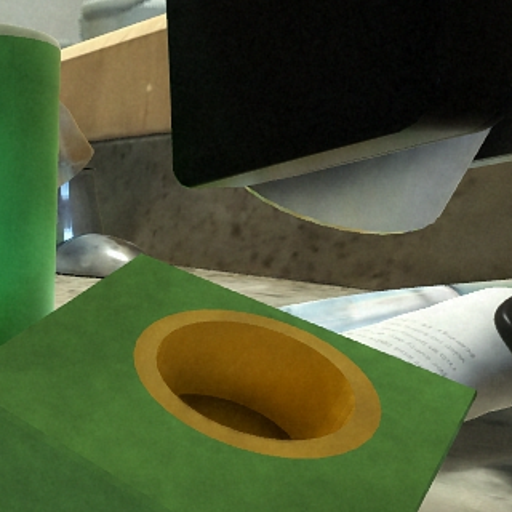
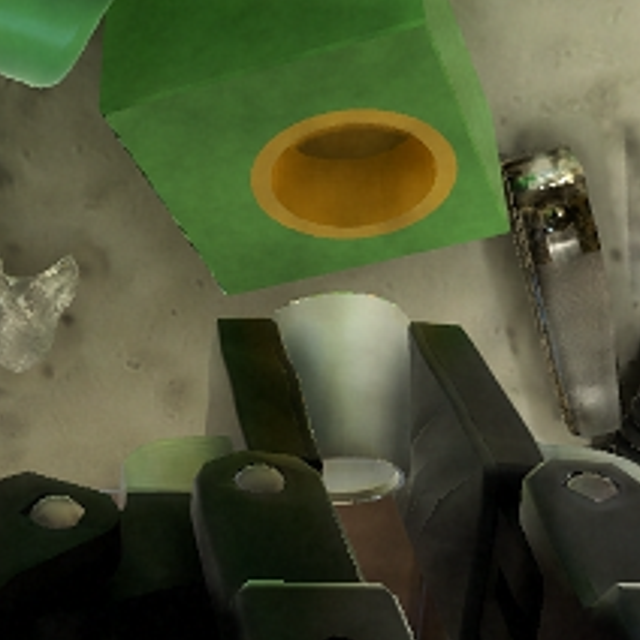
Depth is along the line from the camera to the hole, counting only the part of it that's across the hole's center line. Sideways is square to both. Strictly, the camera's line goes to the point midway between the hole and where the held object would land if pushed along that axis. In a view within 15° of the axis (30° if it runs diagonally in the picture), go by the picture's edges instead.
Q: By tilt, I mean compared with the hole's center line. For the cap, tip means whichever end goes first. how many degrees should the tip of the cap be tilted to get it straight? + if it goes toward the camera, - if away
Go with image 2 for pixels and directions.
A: -4°
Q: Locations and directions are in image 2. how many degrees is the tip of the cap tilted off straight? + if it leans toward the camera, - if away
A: +4°
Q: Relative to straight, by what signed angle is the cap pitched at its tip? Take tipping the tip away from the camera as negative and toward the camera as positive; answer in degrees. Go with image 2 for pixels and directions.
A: +4°
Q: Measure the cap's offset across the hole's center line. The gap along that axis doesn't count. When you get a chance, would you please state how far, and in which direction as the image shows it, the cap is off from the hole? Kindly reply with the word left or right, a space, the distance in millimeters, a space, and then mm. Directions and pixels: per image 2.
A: left 3.4 mm
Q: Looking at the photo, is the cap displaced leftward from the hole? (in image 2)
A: Yes
